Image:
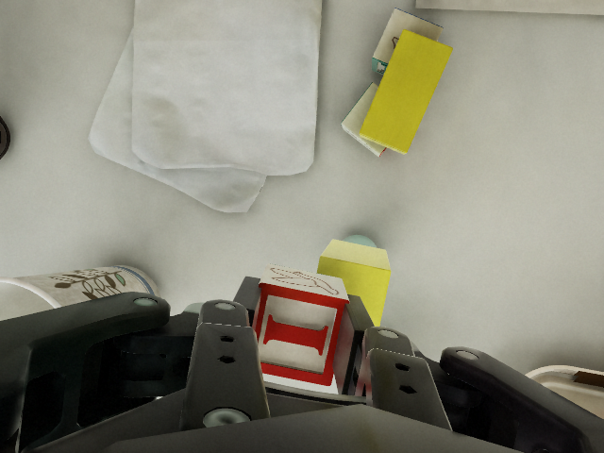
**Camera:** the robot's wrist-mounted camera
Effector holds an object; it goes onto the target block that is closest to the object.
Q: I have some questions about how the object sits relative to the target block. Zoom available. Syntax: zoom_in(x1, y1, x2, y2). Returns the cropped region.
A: zoom_in(160, 153, 460, 453)
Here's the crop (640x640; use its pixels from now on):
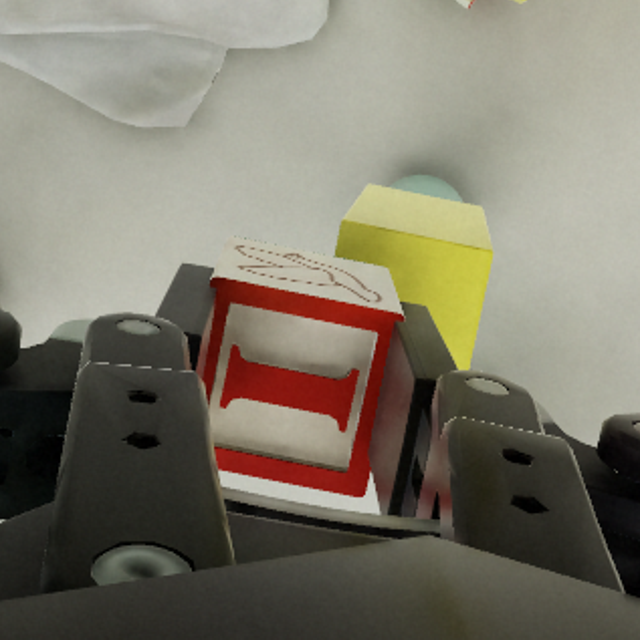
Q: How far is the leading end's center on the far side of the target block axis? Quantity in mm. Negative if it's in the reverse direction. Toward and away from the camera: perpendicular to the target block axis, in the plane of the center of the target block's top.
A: 7.9
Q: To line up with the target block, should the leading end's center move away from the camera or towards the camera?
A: Towards
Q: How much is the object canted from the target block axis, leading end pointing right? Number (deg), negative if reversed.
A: -8
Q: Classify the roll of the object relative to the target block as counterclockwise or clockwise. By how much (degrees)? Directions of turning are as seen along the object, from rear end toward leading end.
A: 1° clockwise
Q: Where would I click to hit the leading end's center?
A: [292, 329]
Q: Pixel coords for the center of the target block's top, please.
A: [402, 309]
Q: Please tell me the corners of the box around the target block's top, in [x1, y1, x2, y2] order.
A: [311, 218, 495, 400]
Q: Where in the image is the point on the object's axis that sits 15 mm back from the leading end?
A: [290, 356]
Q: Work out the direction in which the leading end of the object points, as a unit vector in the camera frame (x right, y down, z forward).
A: [0.01, -0.13, 0.99]
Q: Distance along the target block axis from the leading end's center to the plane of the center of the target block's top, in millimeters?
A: Hard to tell from nearly end-on: probably 1 to 21 mm. A look from the side would help.
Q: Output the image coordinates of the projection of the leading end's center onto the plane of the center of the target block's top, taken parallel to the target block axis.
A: [301, 314]
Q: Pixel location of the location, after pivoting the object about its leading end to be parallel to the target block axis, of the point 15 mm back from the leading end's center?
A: [278, 353]
